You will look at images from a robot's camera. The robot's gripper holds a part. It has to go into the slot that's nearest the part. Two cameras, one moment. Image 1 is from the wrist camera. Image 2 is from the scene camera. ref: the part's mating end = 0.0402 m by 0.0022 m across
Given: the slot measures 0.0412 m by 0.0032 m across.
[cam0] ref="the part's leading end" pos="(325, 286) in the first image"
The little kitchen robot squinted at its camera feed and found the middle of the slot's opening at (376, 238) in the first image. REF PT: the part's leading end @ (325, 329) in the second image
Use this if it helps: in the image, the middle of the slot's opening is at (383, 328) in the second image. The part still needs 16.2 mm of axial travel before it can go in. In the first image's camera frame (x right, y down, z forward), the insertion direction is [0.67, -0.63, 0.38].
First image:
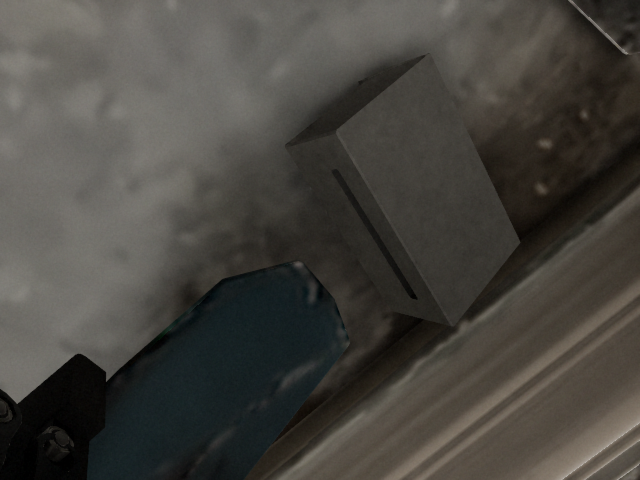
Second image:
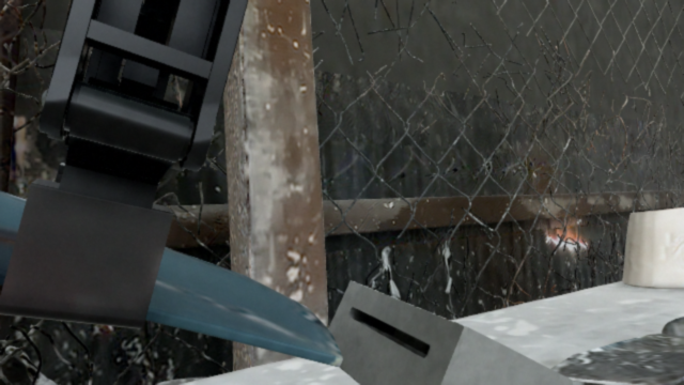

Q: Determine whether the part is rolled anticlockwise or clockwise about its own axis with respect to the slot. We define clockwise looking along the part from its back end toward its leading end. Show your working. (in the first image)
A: Across its leading end, its midline runs from (303, 256) to (344, 314)
Matched to the slot, that would run from (300, 254) to (348, 317)
So it's rolled about 10° clockwise
Answer: clockwise
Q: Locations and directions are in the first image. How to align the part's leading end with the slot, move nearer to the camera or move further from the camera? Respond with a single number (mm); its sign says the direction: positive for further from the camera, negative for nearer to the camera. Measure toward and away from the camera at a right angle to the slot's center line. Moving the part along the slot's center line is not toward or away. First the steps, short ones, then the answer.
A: The first image: leading end at (325, 286), slot at (376, 238)
The second image: leading end at (325, 329), slot at (383, 328)
Let g be the gap along the axis, d the offset away from the first image's camera, and s the offset to the right in the first image
s ≈ -0.6 mm
In the first image it looks 17.3 mm out along the axis: 0.88 g + 0.47 d = 17.3
In the second image it looks 5.9 mm across the axis (down is positive): 0.9 d - 0.44 s = 5.9
Solving: g = 16.3 mm, d = 6.3 mm
Answer: -6.3
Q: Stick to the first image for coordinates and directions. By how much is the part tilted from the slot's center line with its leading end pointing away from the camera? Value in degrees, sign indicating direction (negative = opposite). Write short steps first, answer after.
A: If it were straight, the part would be seen about 71° from end-on
It's seen about 76° from end-on
Its back end leans 76 - 71 = 5° further from the camera, so its leading end points nearer to the camera
Answer: -5
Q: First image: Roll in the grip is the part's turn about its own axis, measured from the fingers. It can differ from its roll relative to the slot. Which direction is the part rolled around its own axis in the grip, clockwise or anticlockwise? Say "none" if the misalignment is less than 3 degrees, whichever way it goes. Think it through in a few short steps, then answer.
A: Across its leading end, its midline runs from (303, 256) to (344, 314)
Square in the fingers, that would run from (301, 255) to (347, 316)
So it's rolled about 6° clockwise
Answer: clockwise
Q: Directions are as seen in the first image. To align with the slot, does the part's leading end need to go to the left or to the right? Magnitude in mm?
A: 0.6 mm right
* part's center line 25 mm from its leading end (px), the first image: (250, 362)
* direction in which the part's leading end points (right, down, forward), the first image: [0.69, -0.66, 0.30]
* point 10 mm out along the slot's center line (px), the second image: (352, 314)
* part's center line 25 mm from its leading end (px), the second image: (229, 298)
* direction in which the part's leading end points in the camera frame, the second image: [0.82, 0.39, 0.41]
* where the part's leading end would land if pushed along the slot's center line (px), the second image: (378, 352)
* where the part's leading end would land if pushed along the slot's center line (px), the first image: (367, 244)
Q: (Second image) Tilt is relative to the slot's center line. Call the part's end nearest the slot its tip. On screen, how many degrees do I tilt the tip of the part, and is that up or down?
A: 5°, down
